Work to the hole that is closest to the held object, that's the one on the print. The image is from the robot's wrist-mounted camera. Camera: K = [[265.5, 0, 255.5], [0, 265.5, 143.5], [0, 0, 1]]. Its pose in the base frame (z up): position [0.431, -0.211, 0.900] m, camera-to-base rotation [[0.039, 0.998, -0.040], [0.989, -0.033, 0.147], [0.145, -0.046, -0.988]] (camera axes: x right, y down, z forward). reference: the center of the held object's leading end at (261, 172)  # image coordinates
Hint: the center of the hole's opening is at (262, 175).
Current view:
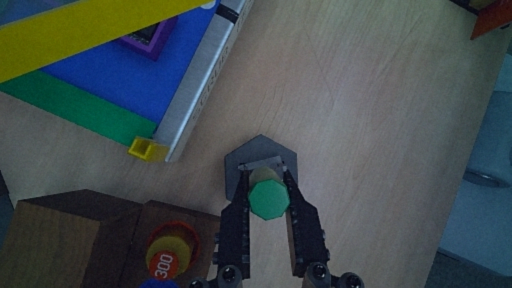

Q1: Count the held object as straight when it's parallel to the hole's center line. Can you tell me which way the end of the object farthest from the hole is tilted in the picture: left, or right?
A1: Left

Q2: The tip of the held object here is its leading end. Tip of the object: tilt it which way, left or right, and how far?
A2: 7° to the left

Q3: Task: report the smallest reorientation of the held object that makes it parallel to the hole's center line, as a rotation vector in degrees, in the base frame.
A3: [-8, -3, 0]

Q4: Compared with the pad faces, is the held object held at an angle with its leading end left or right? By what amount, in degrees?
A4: 0°

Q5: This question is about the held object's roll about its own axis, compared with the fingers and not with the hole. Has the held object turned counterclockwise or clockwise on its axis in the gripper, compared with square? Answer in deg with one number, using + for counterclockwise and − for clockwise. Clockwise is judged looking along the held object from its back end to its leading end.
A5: +13

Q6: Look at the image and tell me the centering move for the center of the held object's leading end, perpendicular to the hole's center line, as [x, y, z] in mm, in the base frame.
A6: [3.3, 1.6, 0.0]

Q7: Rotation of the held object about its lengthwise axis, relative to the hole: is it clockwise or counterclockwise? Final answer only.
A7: counterclockwise

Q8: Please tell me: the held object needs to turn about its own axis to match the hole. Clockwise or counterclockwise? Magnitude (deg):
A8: 12° clockwise

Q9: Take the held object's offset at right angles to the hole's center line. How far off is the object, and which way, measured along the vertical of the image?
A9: 3.2 mm toward the top

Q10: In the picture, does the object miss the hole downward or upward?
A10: It misses upward in the picture.

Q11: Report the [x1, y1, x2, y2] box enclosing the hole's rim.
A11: [239, 161, 285, 191]

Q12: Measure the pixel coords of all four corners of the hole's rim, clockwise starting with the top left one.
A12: (239, 163), (284, 161), (285, 188), (240, 191)

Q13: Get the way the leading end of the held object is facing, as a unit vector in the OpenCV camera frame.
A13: [-0.02, -0.01, 1.00]

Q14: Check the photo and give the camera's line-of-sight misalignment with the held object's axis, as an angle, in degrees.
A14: 7

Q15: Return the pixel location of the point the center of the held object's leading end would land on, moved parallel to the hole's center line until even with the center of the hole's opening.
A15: (260, 172)

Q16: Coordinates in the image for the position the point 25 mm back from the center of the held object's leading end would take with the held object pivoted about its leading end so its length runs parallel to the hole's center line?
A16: (266, 174)

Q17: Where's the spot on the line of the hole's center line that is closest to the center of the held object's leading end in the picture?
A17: (263, 176)

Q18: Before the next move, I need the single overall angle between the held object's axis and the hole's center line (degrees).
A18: 8
